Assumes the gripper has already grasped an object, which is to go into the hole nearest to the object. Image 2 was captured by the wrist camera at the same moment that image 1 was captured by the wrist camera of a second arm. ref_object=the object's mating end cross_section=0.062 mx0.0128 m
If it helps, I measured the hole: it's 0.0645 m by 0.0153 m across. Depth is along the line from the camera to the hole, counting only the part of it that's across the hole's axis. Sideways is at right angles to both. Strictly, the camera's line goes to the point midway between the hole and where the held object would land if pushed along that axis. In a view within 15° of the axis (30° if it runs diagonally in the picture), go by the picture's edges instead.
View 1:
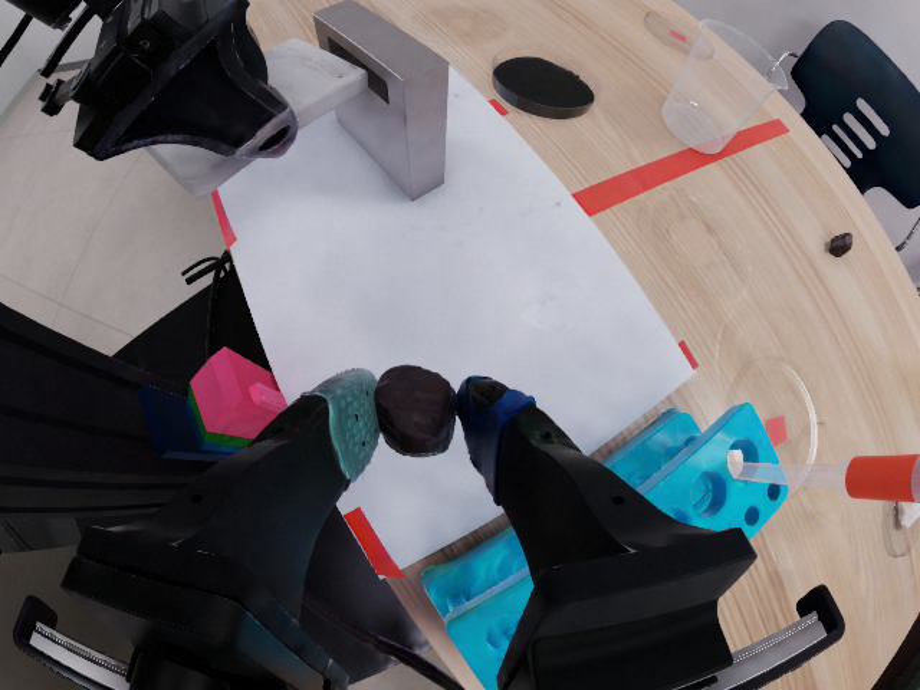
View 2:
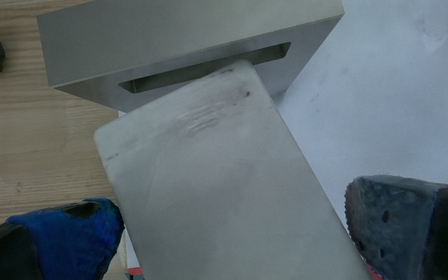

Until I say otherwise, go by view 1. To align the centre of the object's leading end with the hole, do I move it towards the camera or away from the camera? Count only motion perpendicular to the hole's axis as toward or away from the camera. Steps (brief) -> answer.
View 1: leading end at (330, 60), hole at (356, 67)
View 2: leading end at (173, 97), hole at (205, 70)
Let g be the gap along the axis, d the offset away from view 1's camera, and s the offset downward in view 1
s ≈ -9.4 mm
In view 1 it looks 10.8 mm out along the axis: 0.94 g + 0.34 d + 0.01 s = 10.8
In view 2 it looks -14.0 mm across the axis (right is positive): -0.77 d + 0.63 s = -14.0
Solving: g = 7.8 mm, d = 10.5 mm
=> towards

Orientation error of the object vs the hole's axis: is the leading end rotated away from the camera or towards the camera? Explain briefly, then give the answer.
If it were straight, the object would be seen about 73° from end-on
It's seen about 56° from end-on
Its rear end leans 73 - 56 = 17° towards the camera, so its leading end points away from the camera
=> away

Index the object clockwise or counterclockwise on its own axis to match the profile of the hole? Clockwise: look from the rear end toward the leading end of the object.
counterclockwise

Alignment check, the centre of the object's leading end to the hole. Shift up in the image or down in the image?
down

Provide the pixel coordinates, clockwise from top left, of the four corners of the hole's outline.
(326, 35), (387, 82), (389, 105), (331, 55)

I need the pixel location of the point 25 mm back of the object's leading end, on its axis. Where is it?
(293, 79)

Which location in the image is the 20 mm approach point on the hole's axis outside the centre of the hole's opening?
(322, 83)

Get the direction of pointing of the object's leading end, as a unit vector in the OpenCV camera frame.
[0.60, -0.70, 0.39]

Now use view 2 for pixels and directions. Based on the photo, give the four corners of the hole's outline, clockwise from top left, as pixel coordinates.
(115, 84), (292, 40), (284, 57), (133, 94)

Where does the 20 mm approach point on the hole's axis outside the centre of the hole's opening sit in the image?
(216, 120)

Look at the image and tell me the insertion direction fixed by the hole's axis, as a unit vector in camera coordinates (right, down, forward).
[-0.22, -0.97, 0.06]

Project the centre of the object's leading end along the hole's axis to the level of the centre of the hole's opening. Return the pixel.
(169, 77)

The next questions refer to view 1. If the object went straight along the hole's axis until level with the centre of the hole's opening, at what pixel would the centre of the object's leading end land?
(343, 55)
